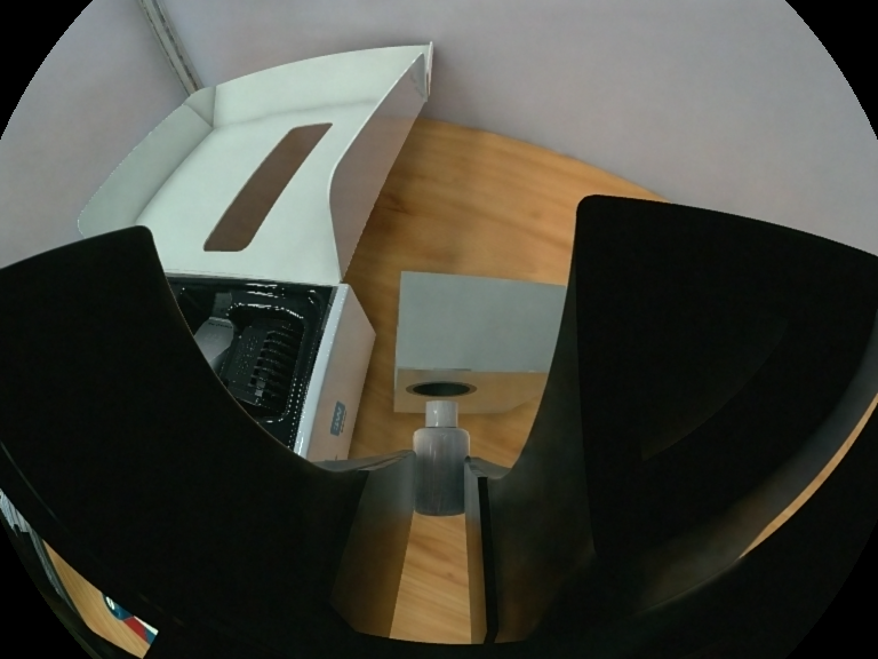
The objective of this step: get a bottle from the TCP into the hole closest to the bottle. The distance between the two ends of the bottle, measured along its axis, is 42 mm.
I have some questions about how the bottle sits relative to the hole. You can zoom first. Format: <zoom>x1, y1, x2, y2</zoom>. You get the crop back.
<zoom>340, 360, 550, 570</zoom>
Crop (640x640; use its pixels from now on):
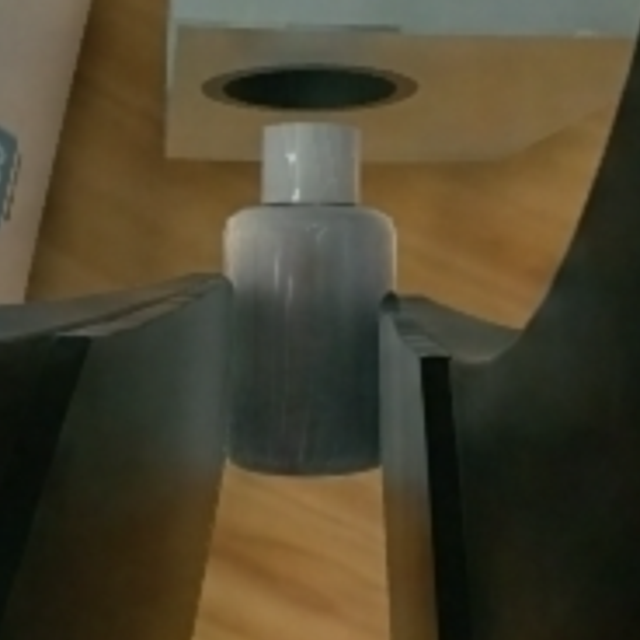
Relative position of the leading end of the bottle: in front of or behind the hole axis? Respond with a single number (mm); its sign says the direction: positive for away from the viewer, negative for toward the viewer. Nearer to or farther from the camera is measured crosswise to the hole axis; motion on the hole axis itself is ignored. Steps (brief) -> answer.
Leading end at [310, 128], hole at [310, 91]
Gap along the axis ≈ 5.7 mm
Pushed straight in, it lands at [310, 83]
Its miss has a component of 7.3 px toward the viewer
Scale that way ≈ 1.83 px/mm
Offset = 7.3 / 1.83 = 4.0 mm
Answer: -4.0
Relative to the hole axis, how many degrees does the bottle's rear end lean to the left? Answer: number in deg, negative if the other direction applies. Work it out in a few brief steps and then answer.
Leading end at [310, 128]
30 mm back along its center line: [309, 373]
If it were straight, that would be at [313, 374]
The difference has a component of 3.6 px to the left
At about 8.47 px/mm, that's 3.6 / 8.47 = 0.4 mm
Its rear end leans asin(0.4 / 30) = 1° that way, so its leading end points to the right
Answer: 1
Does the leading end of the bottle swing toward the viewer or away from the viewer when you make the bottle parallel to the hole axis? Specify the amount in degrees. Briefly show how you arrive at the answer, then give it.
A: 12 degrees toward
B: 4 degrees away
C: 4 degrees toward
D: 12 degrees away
If it were straight, the bottle would be seen about 79° from end-on
It's seen about 83° from end-on
Its rear end leans 83 - 79 = 4° away from the viewer, so its leading end points toward the viewer
Answer: B
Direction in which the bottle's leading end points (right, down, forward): [0.01, -0.94, 0.34]
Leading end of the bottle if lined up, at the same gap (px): [310, 134]
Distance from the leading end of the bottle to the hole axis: 4.0 mm
